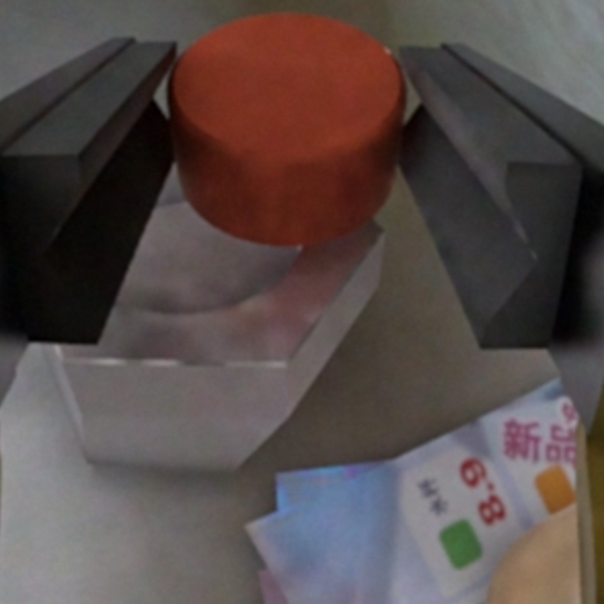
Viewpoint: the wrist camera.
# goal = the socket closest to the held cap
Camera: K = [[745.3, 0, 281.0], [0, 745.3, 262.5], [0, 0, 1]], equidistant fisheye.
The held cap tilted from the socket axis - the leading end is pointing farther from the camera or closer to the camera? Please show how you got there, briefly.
Leading end at (286, 161)
20 mm back along its center line: (286, 74)
If it were straight, that would be at (286, 66)
The difference has a component of 7.6 px closer to the camera
At about 3.1 px/mm, that's 7.6 / 3.1 = 2.5 mm
Its back end leans asin(2.5 / 20) = 7° that way, so its leading end points farther from the camera
Answer: Farther
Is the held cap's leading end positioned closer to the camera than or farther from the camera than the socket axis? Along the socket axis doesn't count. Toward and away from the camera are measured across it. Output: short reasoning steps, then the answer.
Leading end at (286, 161), socket at (189, 227)
Gap along the axis ≈ 12.0 mm
Pushed straight in, it lands at (286, 210)
Its miss has a component of 10.9 px farther from the camera
Scale that way ≈ 3.5 px/mm
Offset = 10.9 / 3.5 = 3.1 mm
Answer: Farther
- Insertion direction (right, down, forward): [0.00, 0.70, 0.71]
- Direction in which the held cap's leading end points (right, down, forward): [0.00, 0.61, 0.79]
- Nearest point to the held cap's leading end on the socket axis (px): (183, 177)
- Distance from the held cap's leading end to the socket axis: 18.9 mm
